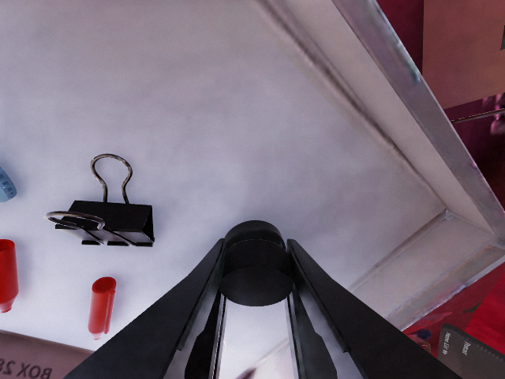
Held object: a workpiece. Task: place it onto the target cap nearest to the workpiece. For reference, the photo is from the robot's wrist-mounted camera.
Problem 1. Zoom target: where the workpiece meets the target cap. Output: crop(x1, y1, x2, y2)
crop(200, 200, 310, 310)
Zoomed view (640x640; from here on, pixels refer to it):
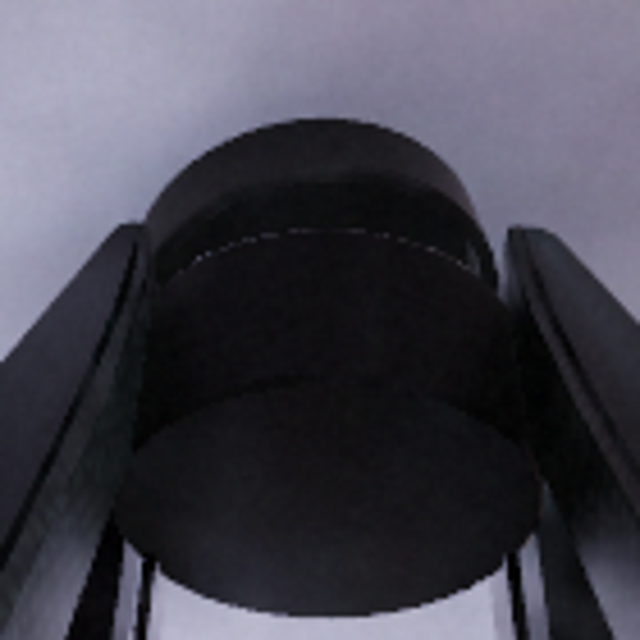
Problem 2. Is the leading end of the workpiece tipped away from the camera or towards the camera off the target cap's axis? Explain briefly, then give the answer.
If it were straight, the workpiece would be seen about 46° from end-on
It's seen about 54° from end-on
Its tail end leans 54 - 46 = 8° away from the camera, so its leading end points towards the camera
So: towards
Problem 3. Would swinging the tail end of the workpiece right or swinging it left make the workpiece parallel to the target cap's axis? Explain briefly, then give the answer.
Leading end at [325, 358]
10 mm back along its center line: [327, 474]
If it were straight, that would be at [344, 460]
The difference has a component of 19.6 px left
At about 13.57 px/mm, that's 19.6 / 13.57 = 1.4 mm
Its tail end leans asin(1.4 / 10) = 8° that way, so its leading end points right
So: right
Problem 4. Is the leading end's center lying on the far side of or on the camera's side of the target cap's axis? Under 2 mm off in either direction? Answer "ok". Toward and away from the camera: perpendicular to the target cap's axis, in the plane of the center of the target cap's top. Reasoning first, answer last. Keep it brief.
Leading end at [325, 358], target cap at [318, 321]
Gap along the axis ≈ 3.9 mm
Pushed straight on, it lands at [319, 324]
Its miss has a component of 2.8 px away from the camera
Scale that way ≈ 8.96 px/mm
Offset = 2.8 / 8.96 = 0.3 mm
So: ok
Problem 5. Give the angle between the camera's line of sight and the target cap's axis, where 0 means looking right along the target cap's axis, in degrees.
44 degrees
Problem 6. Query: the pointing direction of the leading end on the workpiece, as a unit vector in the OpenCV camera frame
[0.00, -0.56, 0.83]
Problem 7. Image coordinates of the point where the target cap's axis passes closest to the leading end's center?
[325, 355]
